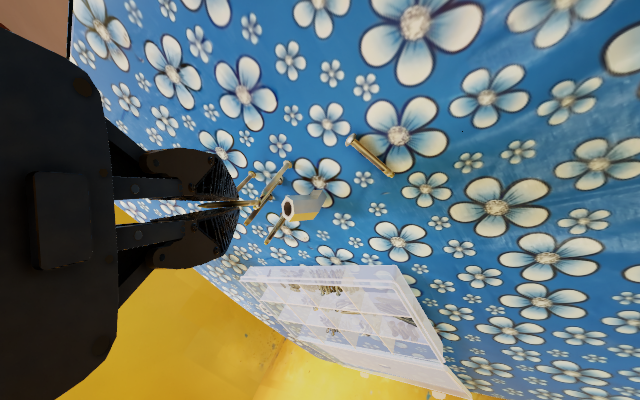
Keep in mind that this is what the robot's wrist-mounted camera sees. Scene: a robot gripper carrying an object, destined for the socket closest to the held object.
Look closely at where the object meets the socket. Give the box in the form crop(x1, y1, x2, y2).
crop(200, 140, 300, 240)
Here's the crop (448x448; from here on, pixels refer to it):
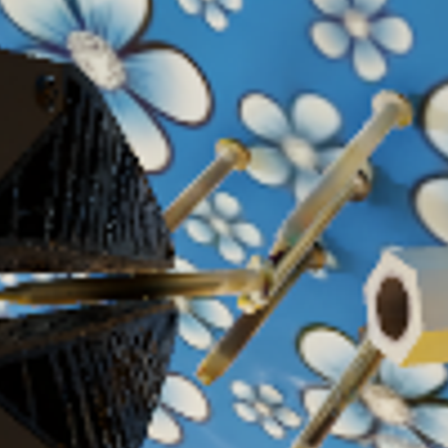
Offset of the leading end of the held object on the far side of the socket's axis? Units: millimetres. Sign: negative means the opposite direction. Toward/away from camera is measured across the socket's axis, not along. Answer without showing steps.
-1.7
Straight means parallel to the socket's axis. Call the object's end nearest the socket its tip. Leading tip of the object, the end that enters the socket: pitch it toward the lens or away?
Away
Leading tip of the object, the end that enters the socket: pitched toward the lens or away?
Toward the lens
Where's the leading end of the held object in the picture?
(270, 278)
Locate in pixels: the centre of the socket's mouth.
(392, 308)
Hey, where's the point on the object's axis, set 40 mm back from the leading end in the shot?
(40, 292)
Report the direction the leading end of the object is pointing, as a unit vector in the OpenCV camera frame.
[0.83, -0.05, 0.56]
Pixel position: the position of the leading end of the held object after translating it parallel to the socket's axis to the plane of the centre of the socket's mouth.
(395, 272)
